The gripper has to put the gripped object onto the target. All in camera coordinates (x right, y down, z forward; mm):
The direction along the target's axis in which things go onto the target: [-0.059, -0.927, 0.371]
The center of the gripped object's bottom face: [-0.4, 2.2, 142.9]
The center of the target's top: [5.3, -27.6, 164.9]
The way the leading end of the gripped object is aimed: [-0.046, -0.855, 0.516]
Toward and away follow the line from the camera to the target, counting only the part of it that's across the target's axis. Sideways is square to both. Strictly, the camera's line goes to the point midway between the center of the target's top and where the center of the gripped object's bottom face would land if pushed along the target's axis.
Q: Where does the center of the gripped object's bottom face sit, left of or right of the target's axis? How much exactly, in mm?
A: 7.4 mm left

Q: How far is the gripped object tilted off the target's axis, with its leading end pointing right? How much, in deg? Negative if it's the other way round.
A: 0

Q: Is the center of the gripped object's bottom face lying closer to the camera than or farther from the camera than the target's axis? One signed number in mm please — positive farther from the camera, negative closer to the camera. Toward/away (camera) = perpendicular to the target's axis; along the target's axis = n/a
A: -9.7

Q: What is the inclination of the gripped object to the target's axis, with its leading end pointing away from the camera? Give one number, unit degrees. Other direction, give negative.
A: 9
